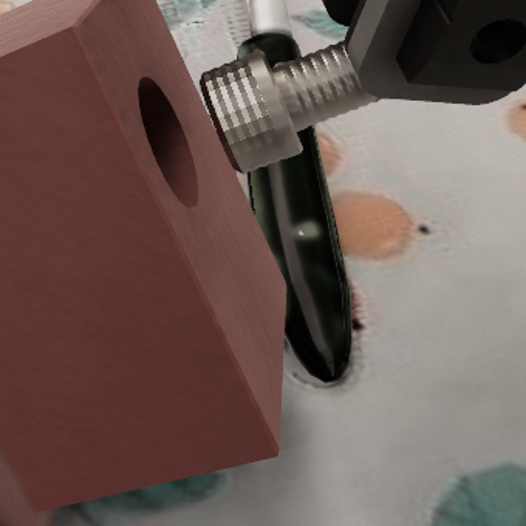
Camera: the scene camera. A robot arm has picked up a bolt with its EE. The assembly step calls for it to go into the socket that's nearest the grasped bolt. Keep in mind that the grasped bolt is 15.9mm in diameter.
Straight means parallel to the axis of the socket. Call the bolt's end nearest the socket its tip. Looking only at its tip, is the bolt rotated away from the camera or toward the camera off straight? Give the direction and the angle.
Toward the camera, 8°
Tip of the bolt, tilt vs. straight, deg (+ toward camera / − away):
8°
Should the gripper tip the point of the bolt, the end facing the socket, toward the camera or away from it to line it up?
Away from it
